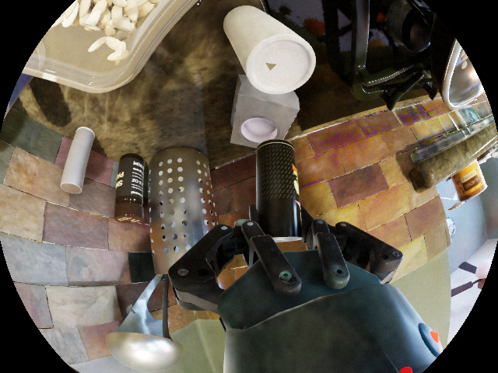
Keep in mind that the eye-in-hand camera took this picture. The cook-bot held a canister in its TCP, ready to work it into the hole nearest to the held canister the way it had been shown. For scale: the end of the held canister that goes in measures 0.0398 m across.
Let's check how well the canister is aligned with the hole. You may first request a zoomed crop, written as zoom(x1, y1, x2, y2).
zoom(140, 50, 350, 260)
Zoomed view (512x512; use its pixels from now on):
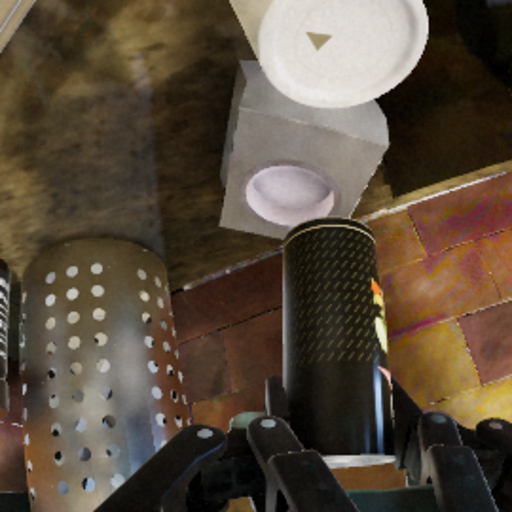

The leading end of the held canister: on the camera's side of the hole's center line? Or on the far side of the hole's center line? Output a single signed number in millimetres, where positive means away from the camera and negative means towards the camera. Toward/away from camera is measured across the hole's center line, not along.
1.2

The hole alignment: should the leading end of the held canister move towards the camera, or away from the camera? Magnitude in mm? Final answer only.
1.2 mm towards

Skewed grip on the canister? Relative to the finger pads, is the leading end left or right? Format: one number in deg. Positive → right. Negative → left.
0

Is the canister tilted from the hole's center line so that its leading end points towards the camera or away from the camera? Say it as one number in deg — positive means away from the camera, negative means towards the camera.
-4
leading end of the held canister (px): (329, 243)
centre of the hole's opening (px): (289, 198)
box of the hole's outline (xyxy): [246, 165, 333, 225]
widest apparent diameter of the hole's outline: 88 px
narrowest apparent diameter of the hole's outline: 59 px
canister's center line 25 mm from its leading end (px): (333, 294)
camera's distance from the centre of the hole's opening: 19.9 cm
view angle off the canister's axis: 56°
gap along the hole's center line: 23.4 mm
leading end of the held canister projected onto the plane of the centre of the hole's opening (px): (331, 203)
